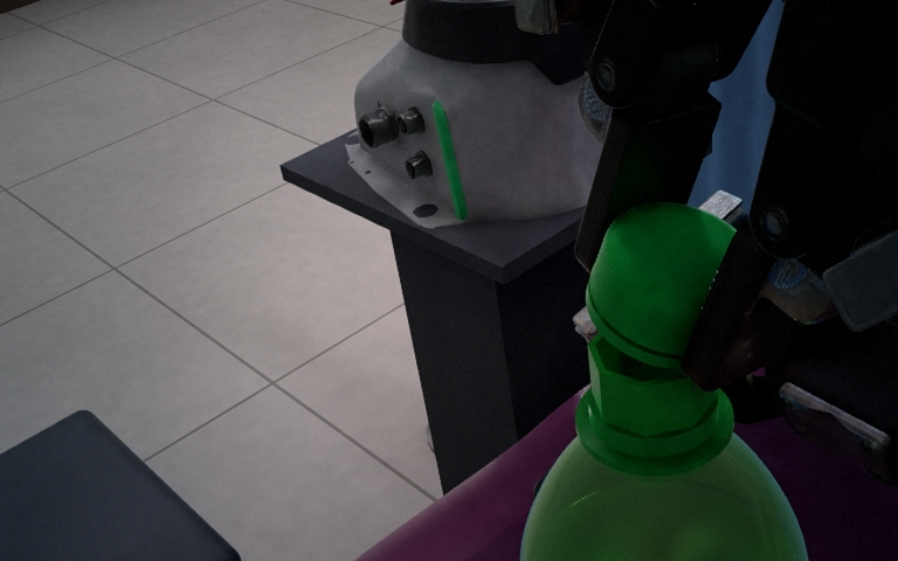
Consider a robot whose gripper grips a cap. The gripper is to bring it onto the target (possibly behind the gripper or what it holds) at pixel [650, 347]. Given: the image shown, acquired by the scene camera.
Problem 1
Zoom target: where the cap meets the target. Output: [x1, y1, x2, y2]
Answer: [540, 210, 820, 490]
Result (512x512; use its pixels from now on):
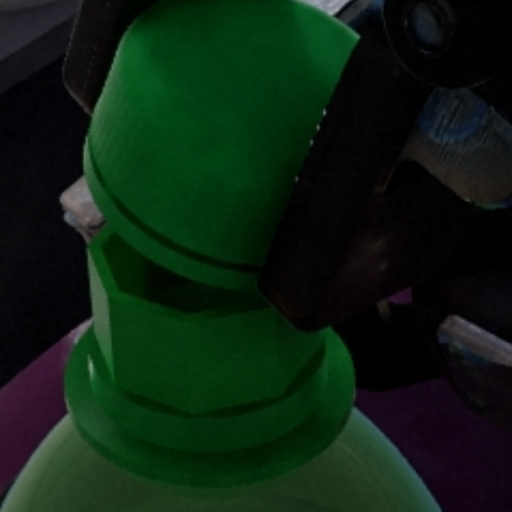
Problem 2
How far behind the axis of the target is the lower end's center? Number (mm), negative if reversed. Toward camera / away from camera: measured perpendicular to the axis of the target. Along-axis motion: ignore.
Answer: 2.3
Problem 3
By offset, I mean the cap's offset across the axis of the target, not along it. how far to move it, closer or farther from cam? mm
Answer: closer, 2.3 mm
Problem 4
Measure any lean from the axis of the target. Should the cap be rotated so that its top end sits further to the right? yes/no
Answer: no
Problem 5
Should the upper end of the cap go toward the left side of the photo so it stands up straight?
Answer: Yes
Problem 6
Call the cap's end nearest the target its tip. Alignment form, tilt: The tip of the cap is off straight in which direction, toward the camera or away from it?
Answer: The tip is off straight by 11.0° away from the camera.
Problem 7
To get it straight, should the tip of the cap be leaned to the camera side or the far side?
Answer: Lean it 11.0° to the camera side.
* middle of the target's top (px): (201, 250)
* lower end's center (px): (219, 182)
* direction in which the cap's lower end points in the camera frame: [-0.14, 0.69, 0.71]
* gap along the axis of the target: 7.2 mm
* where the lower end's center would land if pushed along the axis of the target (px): (221, 236)
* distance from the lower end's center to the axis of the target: 3.2 mm
